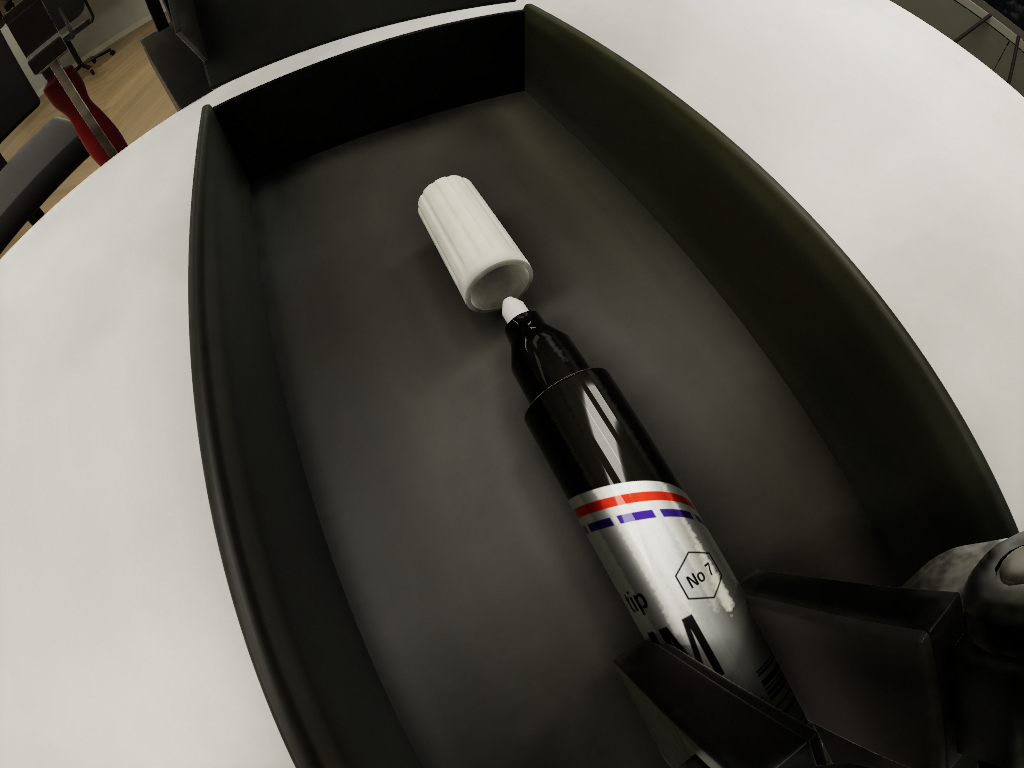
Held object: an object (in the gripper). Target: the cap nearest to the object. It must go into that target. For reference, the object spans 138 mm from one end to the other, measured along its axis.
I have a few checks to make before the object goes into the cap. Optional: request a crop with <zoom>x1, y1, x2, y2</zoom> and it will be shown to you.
<zoom>360, 180, 600, 420</zoom>
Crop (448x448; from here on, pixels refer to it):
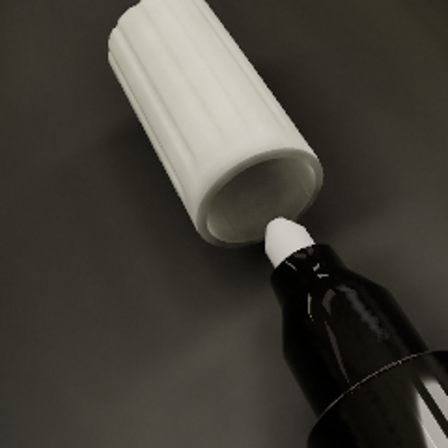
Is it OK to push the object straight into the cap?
Yes. It's lined up and straight, so push it straight in.
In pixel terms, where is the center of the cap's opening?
(261, 201)
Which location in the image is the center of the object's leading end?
(273, 221)
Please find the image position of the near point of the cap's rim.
(242, 170)
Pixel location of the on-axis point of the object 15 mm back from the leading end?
(351, 347)
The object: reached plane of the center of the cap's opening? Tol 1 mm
no
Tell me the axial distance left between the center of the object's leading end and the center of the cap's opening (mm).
3.7 mm
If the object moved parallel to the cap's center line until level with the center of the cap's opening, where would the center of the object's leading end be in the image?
(256, 194)
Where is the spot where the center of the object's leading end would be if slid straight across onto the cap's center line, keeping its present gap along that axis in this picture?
(278, 229)
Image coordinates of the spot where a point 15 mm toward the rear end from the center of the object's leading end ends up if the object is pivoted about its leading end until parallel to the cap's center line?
(349, 347)
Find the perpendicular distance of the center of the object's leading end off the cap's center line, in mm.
1.5 mm
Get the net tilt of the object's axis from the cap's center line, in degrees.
1°
